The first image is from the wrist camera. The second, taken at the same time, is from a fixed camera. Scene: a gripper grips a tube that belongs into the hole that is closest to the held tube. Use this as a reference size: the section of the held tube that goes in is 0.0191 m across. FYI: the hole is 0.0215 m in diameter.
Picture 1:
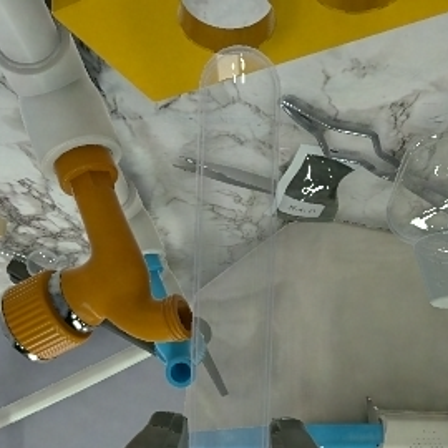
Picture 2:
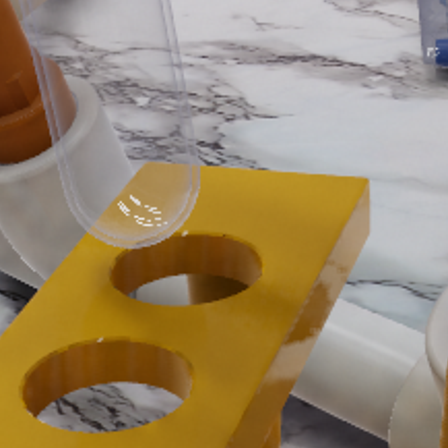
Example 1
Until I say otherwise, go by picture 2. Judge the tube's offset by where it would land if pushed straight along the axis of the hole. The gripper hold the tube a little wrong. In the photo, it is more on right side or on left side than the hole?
Left side
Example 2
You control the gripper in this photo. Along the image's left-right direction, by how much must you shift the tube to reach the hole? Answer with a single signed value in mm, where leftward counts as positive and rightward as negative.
-5.7 mm
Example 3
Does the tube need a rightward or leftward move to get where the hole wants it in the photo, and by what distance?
Rightward, 5.7 mm
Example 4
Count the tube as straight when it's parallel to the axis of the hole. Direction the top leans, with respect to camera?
Away from the camera.
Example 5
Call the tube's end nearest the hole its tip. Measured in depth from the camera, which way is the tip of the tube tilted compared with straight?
Toward the camera
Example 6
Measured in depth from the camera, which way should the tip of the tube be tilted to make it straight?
Away from the camera
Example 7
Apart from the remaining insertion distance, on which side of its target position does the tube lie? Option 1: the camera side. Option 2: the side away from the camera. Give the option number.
2
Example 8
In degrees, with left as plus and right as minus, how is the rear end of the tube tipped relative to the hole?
+7°
